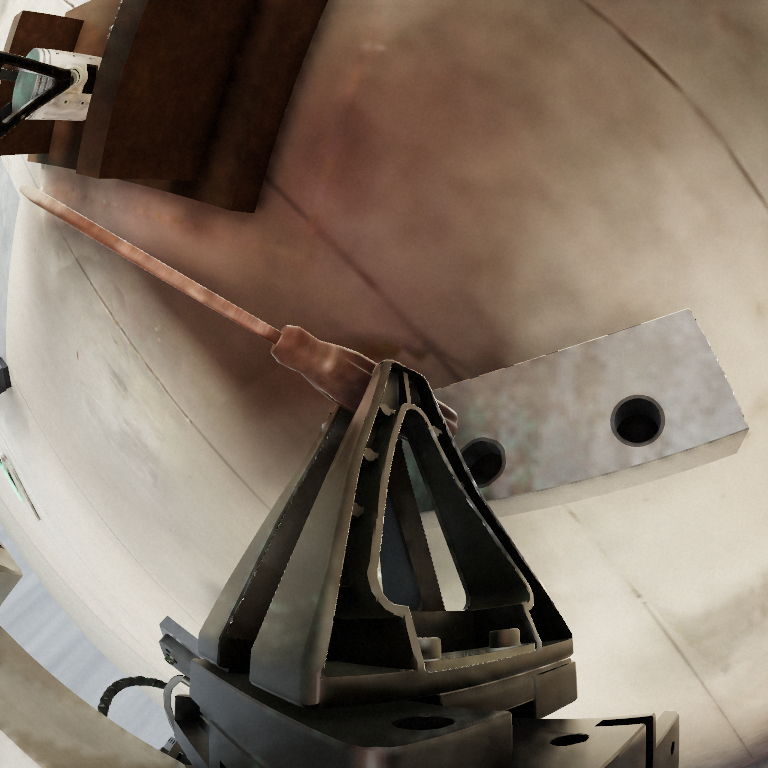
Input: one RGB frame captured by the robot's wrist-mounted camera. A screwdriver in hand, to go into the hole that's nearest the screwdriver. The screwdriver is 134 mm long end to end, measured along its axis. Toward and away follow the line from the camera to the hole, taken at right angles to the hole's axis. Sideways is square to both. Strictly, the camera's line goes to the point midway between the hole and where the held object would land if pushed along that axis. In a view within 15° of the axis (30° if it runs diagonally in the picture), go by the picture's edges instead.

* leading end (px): (445, 433)
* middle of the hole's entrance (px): (479, 462)
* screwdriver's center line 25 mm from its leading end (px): (378, 395)
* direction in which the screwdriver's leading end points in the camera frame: [0.78, 0.46, 0.42]
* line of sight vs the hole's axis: 31 deg
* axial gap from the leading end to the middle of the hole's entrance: 15.6 mm
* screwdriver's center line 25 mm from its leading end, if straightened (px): (403, 389)
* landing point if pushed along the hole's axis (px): (465, 454)
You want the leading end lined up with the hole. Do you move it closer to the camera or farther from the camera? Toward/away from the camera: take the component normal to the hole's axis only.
closer
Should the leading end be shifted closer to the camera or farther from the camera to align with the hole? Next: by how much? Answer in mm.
5.9 mm closer
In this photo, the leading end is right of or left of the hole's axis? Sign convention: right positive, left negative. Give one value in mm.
-1.8
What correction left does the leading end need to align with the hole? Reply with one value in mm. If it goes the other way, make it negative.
-1.8
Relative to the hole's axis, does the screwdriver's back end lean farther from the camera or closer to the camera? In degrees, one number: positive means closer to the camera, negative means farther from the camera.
-15
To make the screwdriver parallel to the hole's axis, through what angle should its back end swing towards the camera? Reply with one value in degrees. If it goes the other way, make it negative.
15
